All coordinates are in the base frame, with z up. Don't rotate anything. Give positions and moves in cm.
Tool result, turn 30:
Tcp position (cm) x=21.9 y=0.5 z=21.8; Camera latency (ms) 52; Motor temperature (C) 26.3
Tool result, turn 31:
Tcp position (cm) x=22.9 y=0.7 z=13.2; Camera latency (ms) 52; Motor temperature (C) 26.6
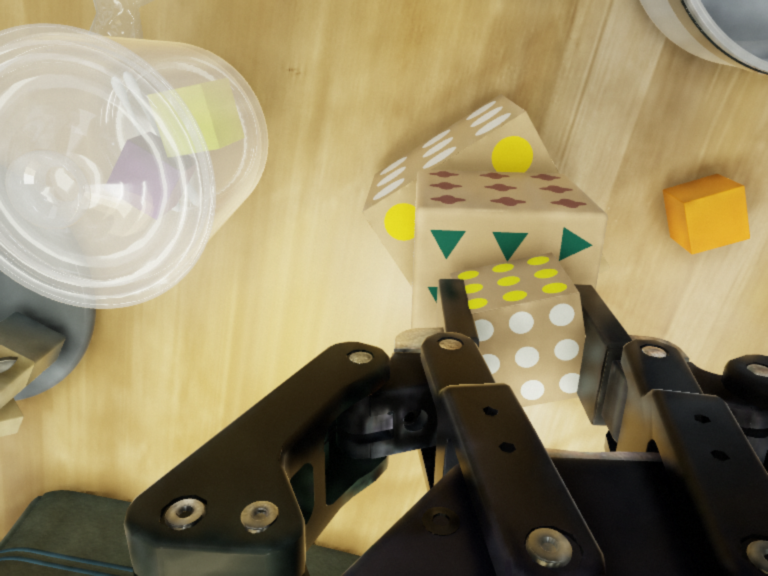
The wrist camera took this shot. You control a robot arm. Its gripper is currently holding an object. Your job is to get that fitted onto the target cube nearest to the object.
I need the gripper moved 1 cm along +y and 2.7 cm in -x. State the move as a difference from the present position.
x=-2.7 y=1.0 z=0.0
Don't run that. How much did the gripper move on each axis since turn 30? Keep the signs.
x=1.0 y=0.2 z=-8.6
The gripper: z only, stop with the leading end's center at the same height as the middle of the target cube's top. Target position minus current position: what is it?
x=0.0 y=0.0 z=-0.2
